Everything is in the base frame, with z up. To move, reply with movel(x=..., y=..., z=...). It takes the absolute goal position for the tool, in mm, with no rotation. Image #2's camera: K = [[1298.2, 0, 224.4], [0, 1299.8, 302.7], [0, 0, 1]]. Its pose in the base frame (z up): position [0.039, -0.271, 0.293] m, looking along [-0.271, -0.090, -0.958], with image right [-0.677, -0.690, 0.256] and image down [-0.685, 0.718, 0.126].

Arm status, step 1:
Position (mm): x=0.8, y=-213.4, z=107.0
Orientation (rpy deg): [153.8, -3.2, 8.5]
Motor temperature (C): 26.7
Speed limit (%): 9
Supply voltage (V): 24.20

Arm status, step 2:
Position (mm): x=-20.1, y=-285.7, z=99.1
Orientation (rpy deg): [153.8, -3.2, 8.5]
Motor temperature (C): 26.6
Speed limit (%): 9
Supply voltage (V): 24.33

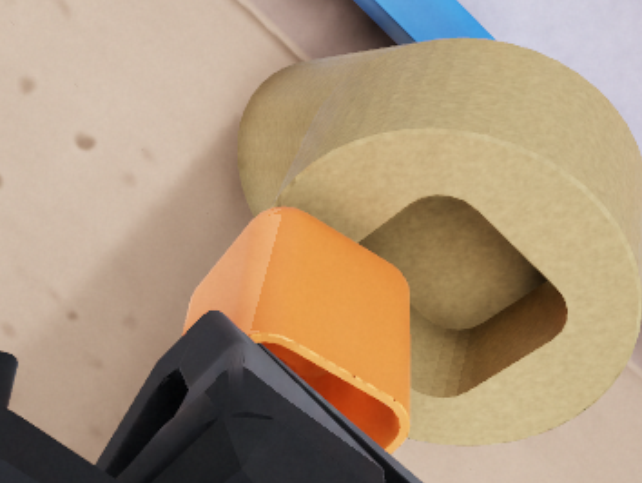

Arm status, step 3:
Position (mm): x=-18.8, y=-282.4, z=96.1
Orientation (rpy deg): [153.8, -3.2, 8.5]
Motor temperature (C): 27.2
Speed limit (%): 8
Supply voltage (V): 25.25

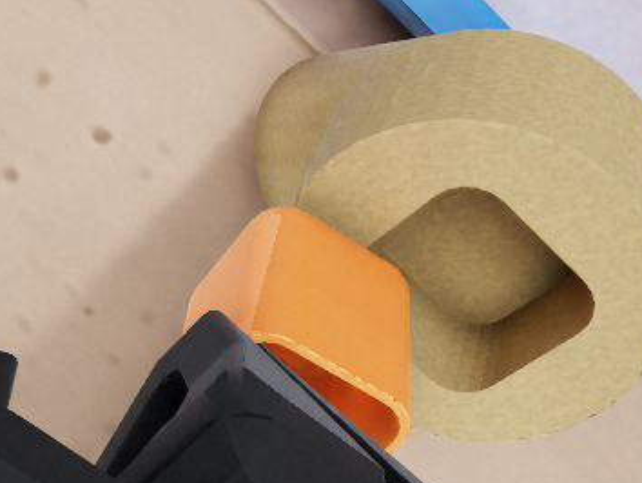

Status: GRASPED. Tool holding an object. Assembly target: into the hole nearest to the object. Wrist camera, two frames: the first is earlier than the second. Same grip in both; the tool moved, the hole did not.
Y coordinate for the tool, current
-282.4

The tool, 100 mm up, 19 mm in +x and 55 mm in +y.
movel(x=0.2, y=-227.4, z=196.1)
